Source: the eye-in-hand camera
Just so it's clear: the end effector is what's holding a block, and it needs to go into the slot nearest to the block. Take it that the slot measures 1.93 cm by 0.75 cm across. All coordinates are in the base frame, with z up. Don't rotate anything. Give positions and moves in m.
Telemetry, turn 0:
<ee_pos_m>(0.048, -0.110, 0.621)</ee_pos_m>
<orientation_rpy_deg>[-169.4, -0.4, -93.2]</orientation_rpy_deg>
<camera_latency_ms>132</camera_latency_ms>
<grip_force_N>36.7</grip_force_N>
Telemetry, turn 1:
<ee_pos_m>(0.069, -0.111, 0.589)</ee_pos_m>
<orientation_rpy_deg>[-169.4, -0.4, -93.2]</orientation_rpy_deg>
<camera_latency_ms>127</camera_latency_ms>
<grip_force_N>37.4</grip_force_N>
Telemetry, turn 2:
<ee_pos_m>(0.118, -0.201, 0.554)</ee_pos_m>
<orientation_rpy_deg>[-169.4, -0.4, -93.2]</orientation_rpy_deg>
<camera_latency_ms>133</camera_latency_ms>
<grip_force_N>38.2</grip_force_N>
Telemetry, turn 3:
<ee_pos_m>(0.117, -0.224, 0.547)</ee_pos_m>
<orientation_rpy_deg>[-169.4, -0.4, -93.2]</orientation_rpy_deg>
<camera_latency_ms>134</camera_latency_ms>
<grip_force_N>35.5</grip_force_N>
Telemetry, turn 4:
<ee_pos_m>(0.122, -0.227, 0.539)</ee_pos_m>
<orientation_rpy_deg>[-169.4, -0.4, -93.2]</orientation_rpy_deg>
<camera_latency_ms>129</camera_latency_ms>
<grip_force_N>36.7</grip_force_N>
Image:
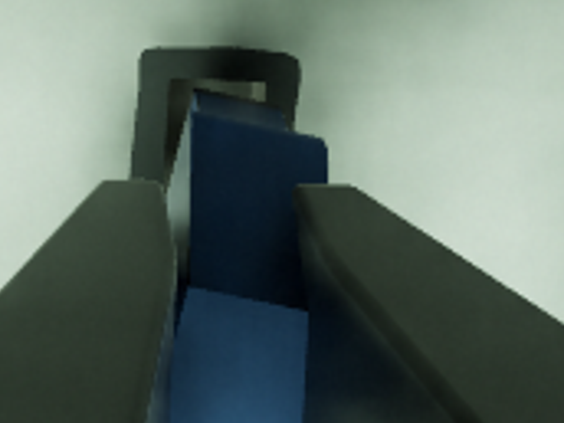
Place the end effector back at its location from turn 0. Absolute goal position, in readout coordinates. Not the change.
(0.048, -0.110, 0.621)
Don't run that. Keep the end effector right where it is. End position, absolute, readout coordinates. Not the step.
(0.122, -0.227, 0.539)
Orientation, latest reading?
[-169.4, -0.4, -93.2]
